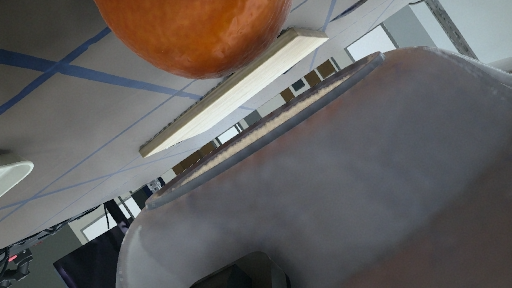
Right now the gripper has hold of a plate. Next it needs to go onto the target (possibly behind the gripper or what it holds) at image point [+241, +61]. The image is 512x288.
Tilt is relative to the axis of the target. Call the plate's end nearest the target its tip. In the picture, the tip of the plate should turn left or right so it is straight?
left
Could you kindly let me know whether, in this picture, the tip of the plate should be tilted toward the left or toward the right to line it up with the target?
The tip should be tilted toward the left.
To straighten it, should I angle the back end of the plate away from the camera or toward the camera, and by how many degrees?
Toward the camera, 5 degrees
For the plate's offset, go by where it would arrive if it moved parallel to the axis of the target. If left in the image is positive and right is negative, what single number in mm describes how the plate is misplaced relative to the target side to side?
+8.2 mm
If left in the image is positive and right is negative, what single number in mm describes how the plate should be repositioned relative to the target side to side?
-8.2 mm
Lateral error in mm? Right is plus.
-8.2 mm
